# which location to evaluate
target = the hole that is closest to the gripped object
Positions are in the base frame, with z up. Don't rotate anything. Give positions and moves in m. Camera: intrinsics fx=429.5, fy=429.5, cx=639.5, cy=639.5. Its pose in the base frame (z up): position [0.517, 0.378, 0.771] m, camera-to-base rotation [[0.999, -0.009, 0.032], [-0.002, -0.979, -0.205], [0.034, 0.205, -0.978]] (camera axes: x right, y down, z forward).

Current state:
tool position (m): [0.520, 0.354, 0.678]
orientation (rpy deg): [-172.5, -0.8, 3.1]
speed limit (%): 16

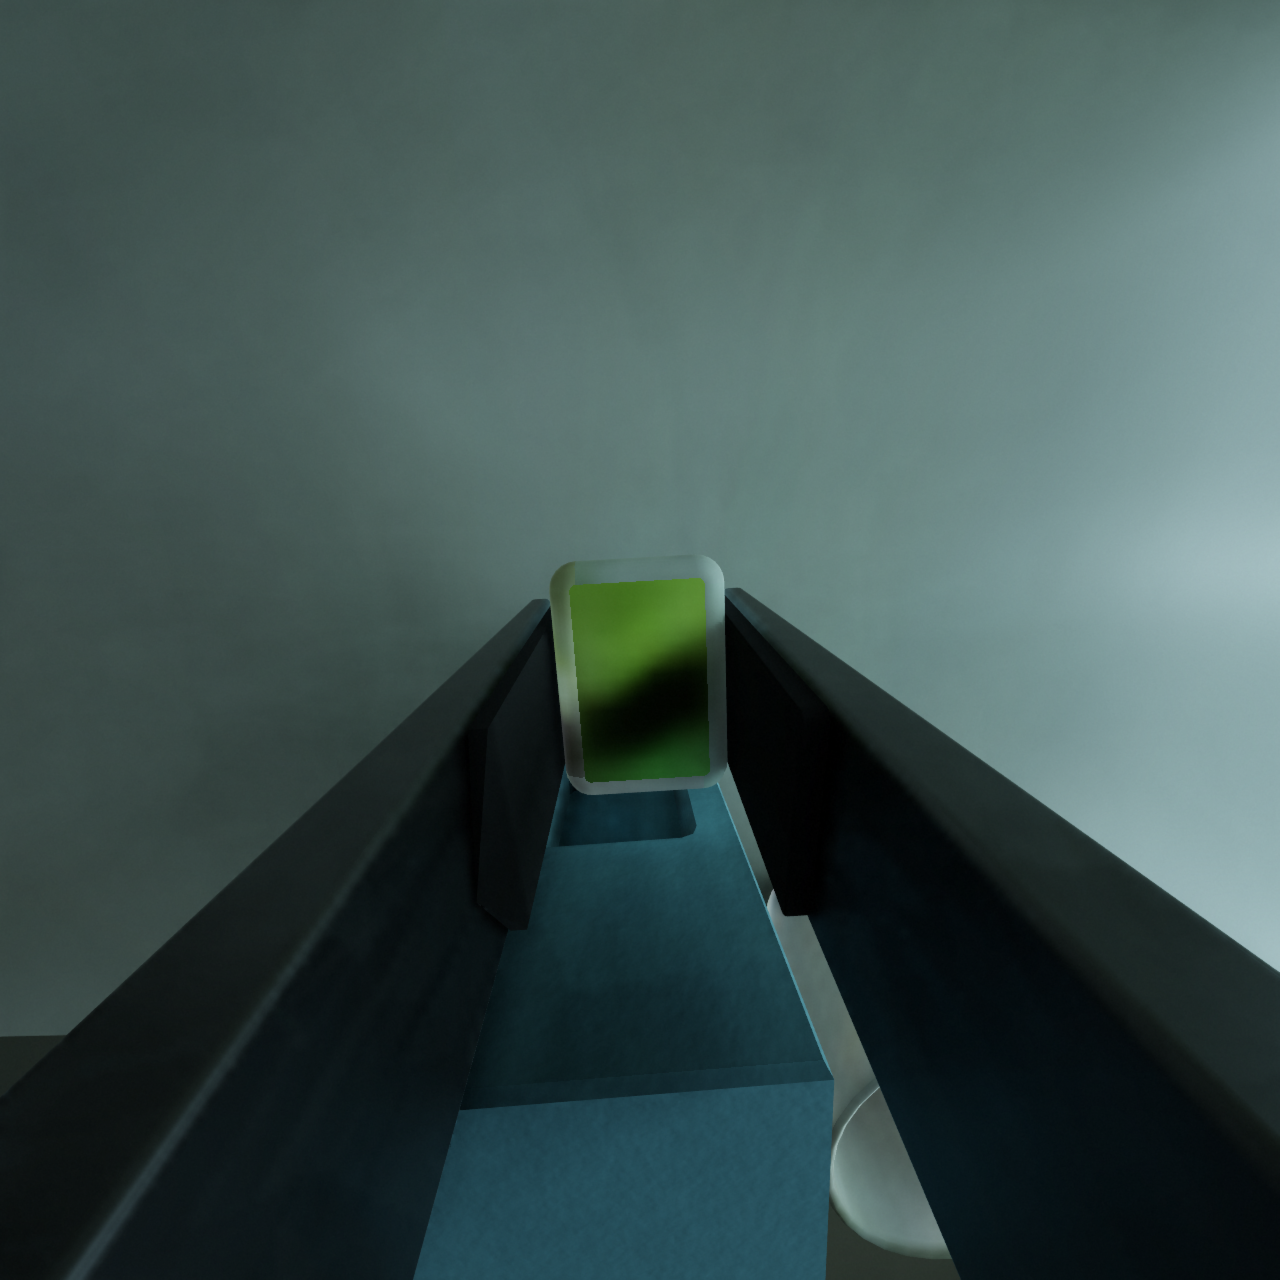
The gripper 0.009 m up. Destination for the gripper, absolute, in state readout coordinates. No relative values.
[0.520, 0.354, 0.687]
